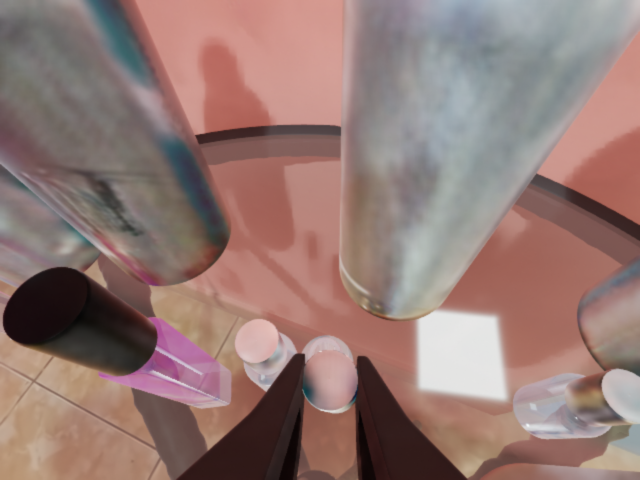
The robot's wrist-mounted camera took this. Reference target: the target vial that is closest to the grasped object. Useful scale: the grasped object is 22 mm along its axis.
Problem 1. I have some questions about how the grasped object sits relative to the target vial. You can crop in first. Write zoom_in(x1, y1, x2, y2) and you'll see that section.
zoom_in(250, 310, 420, 480)
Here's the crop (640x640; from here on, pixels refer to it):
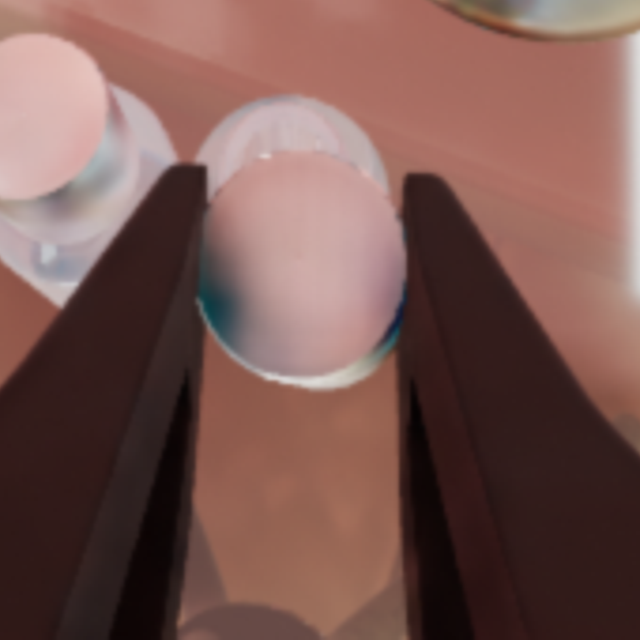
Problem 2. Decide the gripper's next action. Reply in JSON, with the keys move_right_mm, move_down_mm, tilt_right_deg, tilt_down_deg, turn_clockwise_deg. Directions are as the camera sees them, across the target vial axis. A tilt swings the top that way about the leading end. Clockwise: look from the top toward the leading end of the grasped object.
{"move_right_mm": -3.6, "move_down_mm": -13.5, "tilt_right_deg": 4, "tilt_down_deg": -3, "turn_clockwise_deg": 0}
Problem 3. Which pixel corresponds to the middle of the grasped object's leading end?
[320, 287]
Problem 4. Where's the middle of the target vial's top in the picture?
[283, 161]
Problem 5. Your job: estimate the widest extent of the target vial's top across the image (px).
123 px
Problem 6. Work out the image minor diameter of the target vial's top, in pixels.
117 px
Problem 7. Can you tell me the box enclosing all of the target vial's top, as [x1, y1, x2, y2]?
[223, 101, 343, 224]
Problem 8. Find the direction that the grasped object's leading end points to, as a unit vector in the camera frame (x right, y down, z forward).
[0.11, 0.46, 0.88]
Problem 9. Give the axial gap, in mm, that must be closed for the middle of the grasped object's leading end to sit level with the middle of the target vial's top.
Hard to tell when looking along the axis: probably 0 to 15 mm. A look from the side would help.
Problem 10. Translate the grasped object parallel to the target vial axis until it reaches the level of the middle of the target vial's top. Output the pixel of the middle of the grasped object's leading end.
[321, 303]
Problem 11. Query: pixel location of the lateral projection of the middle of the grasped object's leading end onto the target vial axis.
[280, 136]
